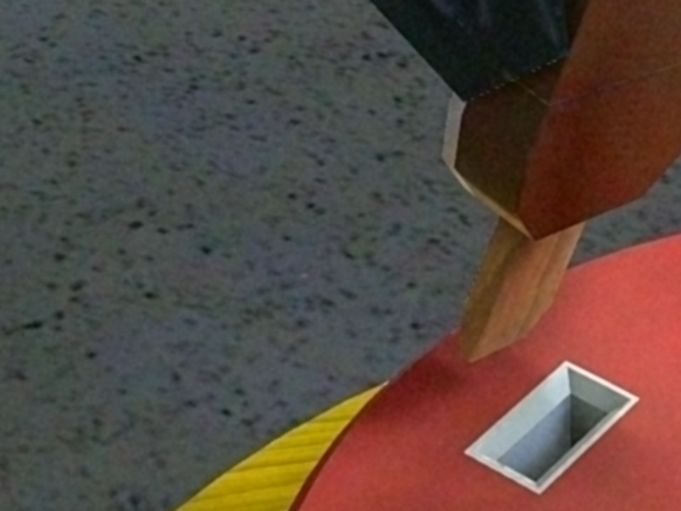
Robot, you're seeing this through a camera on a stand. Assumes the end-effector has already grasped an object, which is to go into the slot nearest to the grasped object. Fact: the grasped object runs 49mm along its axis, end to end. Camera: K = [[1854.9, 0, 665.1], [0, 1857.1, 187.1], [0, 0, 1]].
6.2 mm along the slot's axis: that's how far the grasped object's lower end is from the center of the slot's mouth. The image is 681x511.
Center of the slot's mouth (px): (553, 424)
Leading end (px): (491, 346)
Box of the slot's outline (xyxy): [481, 372, 622, 481]
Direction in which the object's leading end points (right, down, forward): [-0.36, 0.81, 0.47]
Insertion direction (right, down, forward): [-0.03, 0.80, 0.60]
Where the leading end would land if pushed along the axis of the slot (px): (493, 400)
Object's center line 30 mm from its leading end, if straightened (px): (479, 44)
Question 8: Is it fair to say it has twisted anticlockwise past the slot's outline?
No
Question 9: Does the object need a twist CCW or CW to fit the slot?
It needs a 3° twist CCW.
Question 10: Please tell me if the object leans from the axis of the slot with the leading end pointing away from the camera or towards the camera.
Towards
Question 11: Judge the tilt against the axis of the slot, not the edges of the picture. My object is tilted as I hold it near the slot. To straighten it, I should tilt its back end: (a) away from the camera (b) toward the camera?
b
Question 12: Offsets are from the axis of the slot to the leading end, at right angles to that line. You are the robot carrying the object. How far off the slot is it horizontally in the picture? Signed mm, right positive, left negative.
-5.0 mm
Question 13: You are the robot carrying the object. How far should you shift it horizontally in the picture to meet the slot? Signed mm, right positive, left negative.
+5.0 mm
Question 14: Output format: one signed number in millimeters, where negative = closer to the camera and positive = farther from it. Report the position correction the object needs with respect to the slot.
-3.2
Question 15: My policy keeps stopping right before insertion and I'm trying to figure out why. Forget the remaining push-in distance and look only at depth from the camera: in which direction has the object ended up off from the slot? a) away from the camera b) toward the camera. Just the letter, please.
a
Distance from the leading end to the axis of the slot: 6.0 mm
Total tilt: 20°
